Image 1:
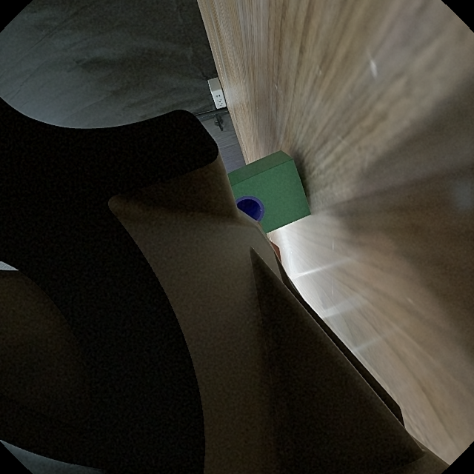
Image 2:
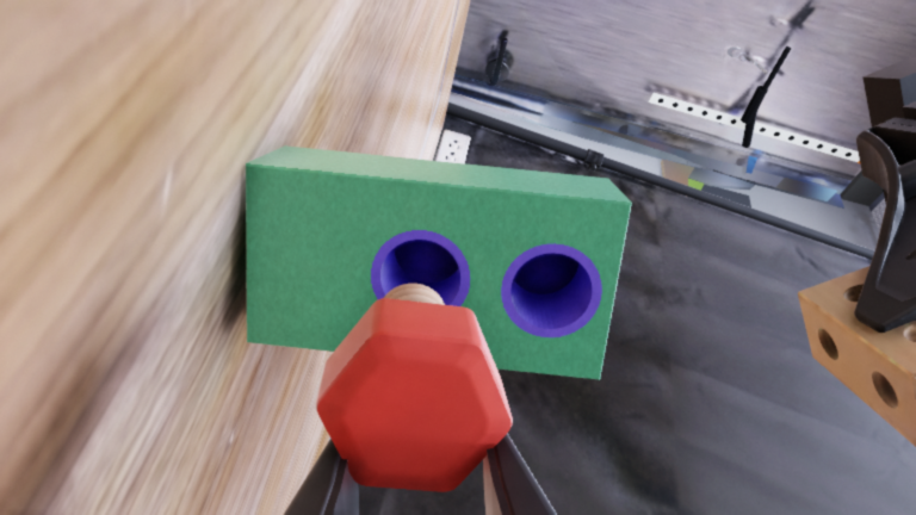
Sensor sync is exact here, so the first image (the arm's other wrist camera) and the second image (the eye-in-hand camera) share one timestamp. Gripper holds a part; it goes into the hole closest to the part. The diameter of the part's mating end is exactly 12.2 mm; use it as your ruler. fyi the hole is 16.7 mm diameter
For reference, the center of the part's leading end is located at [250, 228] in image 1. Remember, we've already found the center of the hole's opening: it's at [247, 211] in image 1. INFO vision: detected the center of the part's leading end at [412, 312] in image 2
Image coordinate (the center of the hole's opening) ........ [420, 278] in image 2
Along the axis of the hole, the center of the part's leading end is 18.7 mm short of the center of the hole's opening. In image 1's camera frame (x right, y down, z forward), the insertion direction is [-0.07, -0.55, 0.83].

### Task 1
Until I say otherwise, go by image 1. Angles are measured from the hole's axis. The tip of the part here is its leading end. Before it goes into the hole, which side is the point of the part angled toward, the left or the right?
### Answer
It's angled toward the right.
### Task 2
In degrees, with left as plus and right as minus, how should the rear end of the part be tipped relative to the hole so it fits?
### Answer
-7°
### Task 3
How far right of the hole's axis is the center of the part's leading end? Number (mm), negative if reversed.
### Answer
-0.4
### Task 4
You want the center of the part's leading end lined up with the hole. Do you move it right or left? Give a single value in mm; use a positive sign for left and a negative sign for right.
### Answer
-0.4
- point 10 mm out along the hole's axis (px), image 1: [249, 219]
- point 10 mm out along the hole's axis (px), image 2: [415, 295]
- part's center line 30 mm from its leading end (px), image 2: [415, 402]
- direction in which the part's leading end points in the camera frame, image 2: [-0.08, -0.33, 0.94]
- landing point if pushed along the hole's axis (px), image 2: [422, 278]
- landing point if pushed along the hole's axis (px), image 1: [246, 212]
